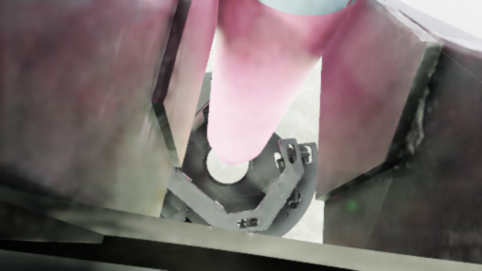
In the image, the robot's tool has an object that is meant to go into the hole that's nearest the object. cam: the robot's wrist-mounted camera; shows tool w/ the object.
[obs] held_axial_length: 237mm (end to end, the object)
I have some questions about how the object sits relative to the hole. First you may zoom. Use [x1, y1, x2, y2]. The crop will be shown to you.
[160, 120, 260, 220]
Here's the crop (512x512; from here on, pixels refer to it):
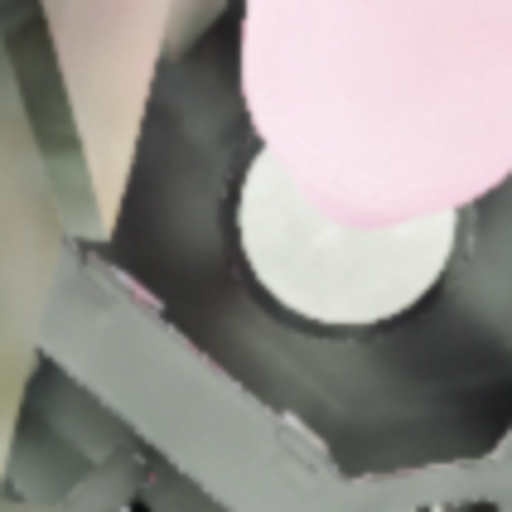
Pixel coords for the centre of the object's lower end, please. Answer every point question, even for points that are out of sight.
(363, 166)
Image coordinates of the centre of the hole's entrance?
(346, 214)
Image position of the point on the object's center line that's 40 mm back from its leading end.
(399, 58)
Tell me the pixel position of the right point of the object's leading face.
(432, 167)
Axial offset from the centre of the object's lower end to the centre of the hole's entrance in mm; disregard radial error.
Unclear when looking along the axis: roughly 0 to 19 mm. A look from the side would settle it.
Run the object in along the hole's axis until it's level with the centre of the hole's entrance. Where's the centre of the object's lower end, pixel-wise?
(358, 175)
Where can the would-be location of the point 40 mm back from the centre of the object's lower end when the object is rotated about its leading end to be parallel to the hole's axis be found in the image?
(384, 124)
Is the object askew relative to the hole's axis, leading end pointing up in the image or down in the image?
Down
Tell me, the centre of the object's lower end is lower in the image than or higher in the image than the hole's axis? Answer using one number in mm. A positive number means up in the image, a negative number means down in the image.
5
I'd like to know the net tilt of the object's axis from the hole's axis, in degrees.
10.2 degrees
